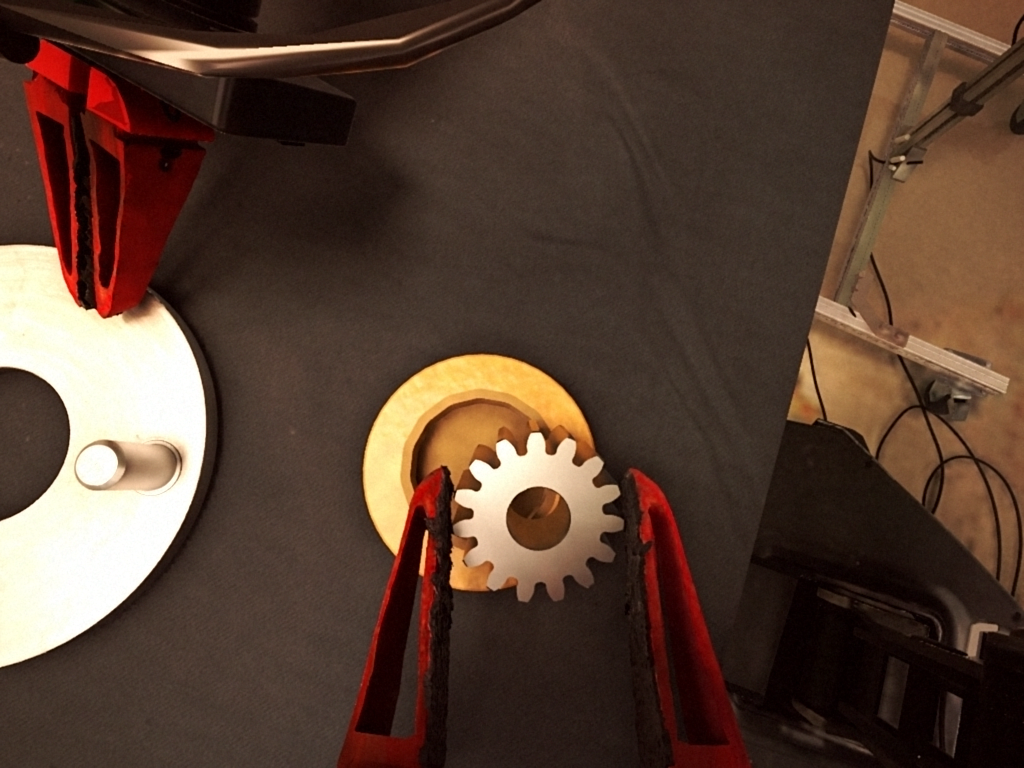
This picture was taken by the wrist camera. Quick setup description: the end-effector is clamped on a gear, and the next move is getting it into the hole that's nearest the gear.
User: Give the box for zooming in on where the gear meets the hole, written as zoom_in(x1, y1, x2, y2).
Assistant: zoom_in(290, 320, 700, 730)
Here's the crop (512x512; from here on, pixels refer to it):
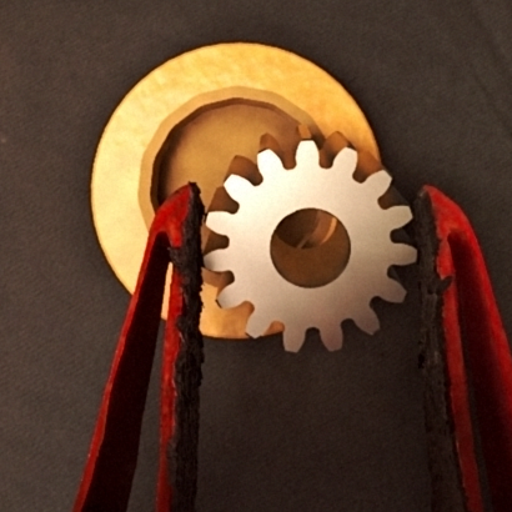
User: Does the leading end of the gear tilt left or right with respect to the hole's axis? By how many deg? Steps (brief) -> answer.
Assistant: Leading end at (304, 216)
20 mm back along its center line: (308, 240)
If it were straight, that would be at (310, 217)
The difference has a component of 2.0 px left
At about 4.95 px/mm, that's 2.0 / 4.95 = 0.4 mm
Its rear end leans asin(0.4 / 20) = 1° that way, so its leading end points right
Answer: right, 1°
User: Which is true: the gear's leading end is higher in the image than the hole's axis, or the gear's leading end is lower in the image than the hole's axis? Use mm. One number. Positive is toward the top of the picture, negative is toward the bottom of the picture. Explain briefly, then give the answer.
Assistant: Leading end at (304, 216), hole at (238, 184)
Gap along the axis ≈ 10.1 mm
Pushed straight in, it lands at (301, 215)
Its miss has a component of 30.7 px toward the bottom of the picture
Scale that way ≈ 4.12 px/mm
Offset = 30.7 / 4.12 = 7.5 mm
Answer: -7.5
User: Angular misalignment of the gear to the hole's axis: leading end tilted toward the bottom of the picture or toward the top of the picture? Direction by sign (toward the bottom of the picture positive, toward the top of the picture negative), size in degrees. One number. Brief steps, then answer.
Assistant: Leading end at (304, 216)
20 mm back along its center line: (308, 240)
If it were straight, that would be at (310, 217)
The difference has a component of 22.8 px toward the bottom of the picture
At about 5.08 px/mm, that's 22.8 / 5.08 = 4.5 mm
Its rear end leans asin(4.5 / 20) = 13° that way, so its leading end points toward the top of the picture
Answer: -13
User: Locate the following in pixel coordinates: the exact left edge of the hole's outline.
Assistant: (149, 184)
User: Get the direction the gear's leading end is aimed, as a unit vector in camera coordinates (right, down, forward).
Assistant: [-0.01, -0.04, 1.00]
